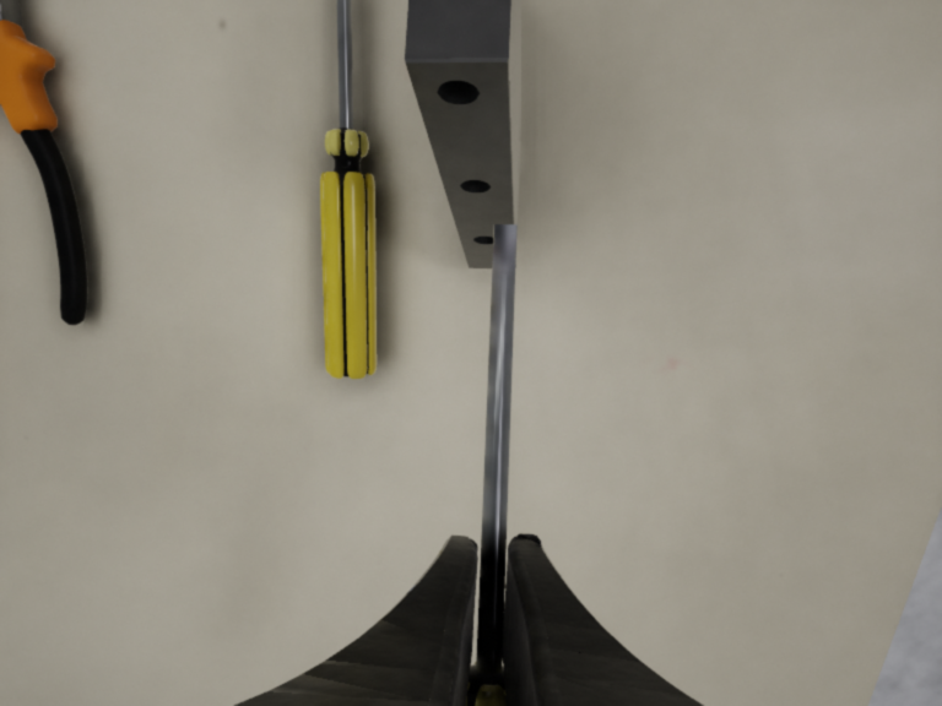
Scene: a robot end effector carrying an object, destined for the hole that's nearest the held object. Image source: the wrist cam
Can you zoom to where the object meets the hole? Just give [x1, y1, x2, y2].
[420, 150, 630, 360]
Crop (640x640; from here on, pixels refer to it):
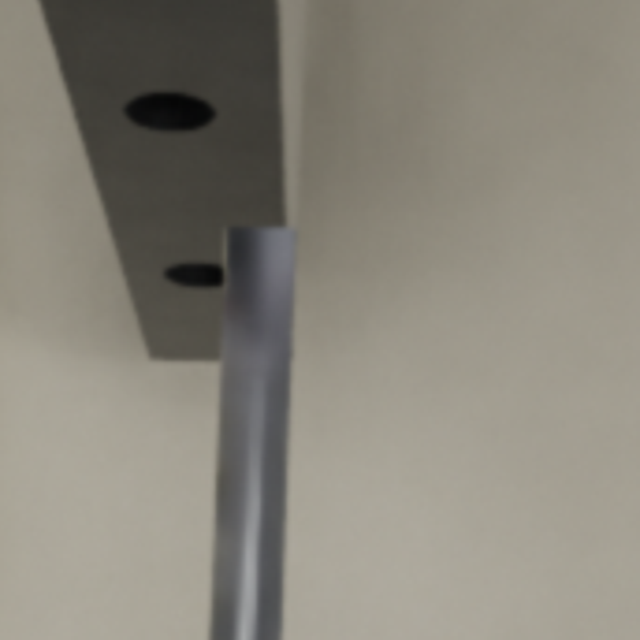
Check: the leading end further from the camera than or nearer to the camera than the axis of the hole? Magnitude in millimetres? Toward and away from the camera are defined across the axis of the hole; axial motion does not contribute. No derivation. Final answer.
0 mm
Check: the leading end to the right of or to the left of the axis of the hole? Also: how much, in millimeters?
7 mm right
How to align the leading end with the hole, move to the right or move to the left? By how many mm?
7 mm left
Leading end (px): (260, 230)
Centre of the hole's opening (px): (170, 112)
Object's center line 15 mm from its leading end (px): (253, 433)
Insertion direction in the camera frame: [0.05, -0.99, 0.14]
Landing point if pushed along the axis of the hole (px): (265, 114)
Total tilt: 1°
